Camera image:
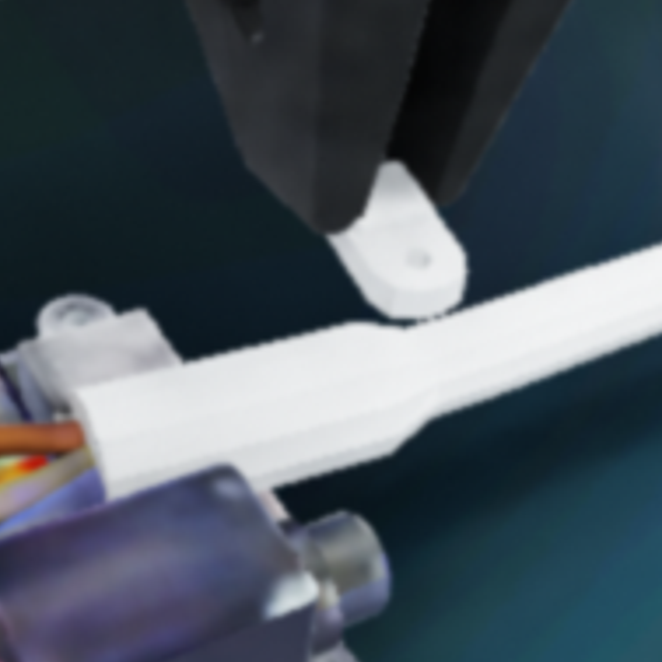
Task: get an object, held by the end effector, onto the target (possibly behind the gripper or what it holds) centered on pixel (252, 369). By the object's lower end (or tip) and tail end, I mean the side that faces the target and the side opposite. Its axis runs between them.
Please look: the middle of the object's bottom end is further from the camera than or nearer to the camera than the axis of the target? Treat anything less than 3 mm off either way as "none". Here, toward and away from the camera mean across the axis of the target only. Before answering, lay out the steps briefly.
Lower end at (373, 231), target at (252, 369)
Gap along the axis ≈ 10.2 mm
Pushed straight on, it lands at (360, 325)
Its miss has a component of 56.0 px further from the camera
Scale that way ≈ 8.16 px/mm
Offset = 56.0 / 8.16 = 6.9 mm
Final answer: Further

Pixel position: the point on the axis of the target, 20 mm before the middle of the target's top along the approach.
(265, 169)

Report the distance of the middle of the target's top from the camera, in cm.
11.9 cm

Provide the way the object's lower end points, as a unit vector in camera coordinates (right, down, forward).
[-0.17, 0.68, 0.72]
